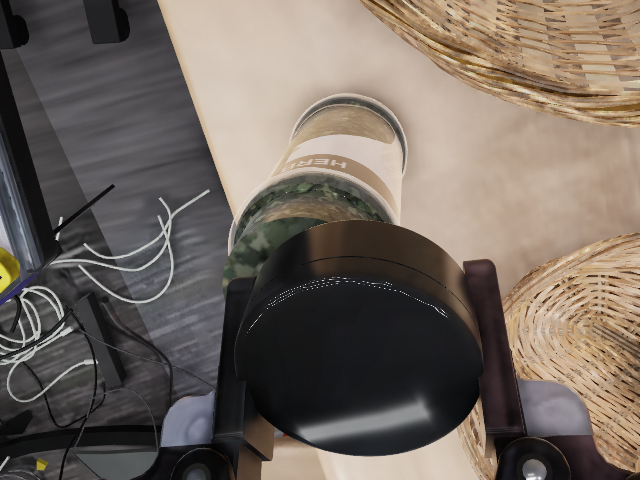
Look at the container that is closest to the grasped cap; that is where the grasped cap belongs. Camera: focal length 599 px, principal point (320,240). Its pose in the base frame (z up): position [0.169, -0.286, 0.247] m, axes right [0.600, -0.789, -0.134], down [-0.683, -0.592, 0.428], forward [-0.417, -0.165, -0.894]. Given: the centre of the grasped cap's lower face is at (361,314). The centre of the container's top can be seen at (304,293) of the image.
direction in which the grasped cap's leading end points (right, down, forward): [0.12, -0.54, 0.83]
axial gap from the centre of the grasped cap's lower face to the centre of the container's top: 1.13 cm
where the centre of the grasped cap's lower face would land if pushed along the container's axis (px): (365,289)
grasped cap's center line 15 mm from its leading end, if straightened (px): (356,354)

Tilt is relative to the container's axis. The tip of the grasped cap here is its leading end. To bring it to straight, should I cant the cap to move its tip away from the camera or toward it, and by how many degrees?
Tip away from the camera, 7°

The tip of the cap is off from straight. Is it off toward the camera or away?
toward

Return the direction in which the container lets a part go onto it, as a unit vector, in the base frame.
[0.00, 0.00, -1.00]

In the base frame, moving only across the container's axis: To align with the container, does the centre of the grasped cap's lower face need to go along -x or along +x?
-x

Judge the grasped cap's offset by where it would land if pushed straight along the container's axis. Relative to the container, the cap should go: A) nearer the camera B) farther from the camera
B

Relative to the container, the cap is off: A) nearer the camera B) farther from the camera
A

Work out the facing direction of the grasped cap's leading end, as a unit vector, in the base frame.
[0.09, 0.09, -0.99]

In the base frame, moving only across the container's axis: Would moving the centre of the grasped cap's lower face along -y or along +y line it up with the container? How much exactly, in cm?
+y, 1.03 cm

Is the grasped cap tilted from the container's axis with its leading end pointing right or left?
left

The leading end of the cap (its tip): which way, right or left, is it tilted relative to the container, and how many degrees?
Left, 2°
